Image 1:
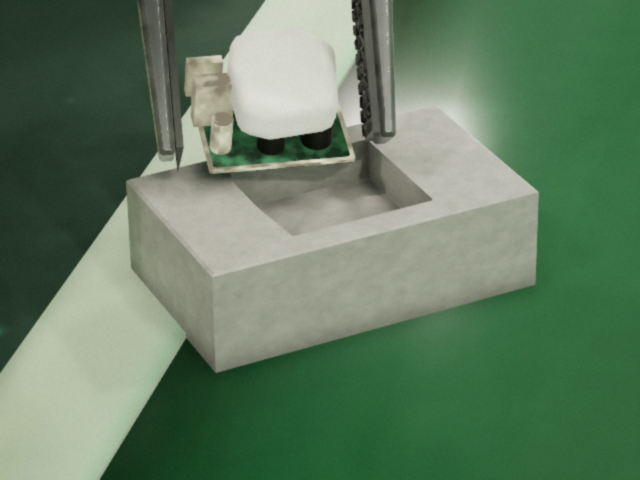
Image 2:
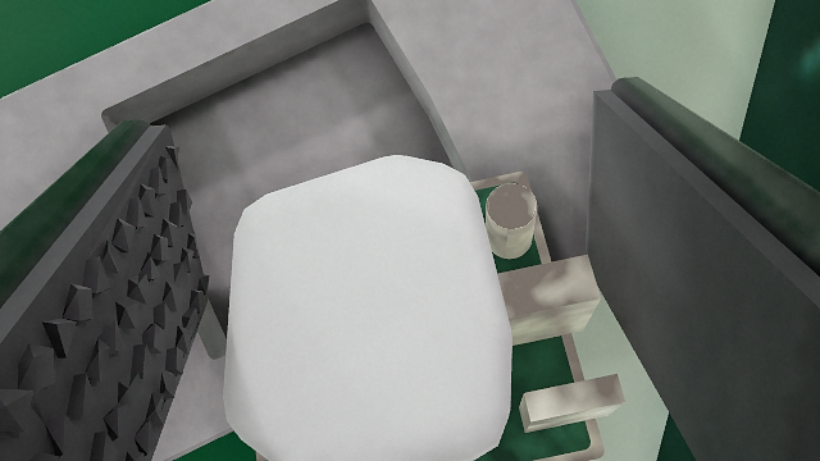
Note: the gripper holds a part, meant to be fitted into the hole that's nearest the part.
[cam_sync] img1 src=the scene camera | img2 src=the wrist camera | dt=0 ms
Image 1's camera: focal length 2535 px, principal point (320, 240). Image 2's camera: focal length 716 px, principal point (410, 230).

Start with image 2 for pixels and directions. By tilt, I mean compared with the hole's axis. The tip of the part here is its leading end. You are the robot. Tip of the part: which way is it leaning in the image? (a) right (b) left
a
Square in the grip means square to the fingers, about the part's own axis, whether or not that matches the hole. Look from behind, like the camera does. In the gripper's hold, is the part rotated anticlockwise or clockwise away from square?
It's rotated anticlockwise by 6 degrees.
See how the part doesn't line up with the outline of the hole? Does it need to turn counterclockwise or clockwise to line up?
counterclockwise
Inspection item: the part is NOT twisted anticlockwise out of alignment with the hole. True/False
True
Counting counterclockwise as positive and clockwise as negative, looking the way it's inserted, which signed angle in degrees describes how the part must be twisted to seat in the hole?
14°
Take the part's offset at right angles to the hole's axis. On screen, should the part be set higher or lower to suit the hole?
higher
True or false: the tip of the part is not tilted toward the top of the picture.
True
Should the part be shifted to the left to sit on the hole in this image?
Yes
